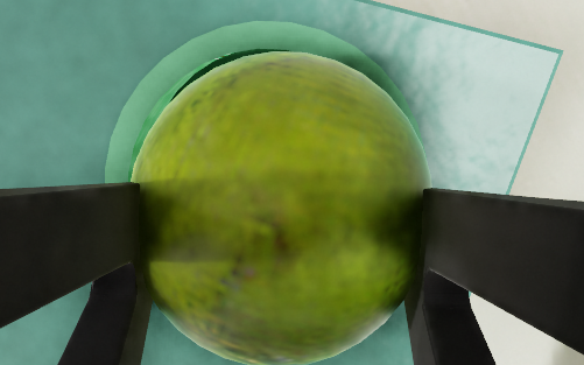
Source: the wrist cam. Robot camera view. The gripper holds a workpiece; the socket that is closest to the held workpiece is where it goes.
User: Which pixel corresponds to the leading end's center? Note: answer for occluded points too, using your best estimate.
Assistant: (278, 209)

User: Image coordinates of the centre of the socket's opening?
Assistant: (262, 194)

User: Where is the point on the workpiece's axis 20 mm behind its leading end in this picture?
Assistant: (271, 245)

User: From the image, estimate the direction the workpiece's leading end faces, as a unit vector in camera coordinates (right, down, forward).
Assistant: [0.09, -0.20, 0.98]

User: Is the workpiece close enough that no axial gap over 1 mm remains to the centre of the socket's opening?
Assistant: No

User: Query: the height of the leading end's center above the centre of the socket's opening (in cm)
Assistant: 0.9 cm

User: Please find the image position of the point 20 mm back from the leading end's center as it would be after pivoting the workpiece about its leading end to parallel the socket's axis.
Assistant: (269, 254)

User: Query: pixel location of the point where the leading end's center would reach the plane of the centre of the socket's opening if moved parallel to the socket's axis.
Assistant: (281, 193)

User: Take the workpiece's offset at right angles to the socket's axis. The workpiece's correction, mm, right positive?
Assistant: -3 mm

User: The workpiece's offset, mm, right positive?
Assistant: 3 mm

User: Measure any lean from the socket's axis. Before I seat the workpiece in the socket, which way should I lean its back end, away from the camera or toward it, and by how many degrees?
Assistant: Away from the camera, by 3 degrees.

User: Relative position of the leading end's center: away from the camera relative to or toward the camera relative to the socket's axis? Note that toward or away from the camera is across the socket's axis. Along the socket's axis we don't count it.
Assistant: Toward

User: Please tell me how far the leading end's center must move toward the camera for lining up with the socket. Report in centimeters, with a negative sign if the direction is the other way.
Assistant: -0.1

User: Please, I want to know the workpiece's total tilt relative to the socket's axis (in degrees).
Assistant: 3°
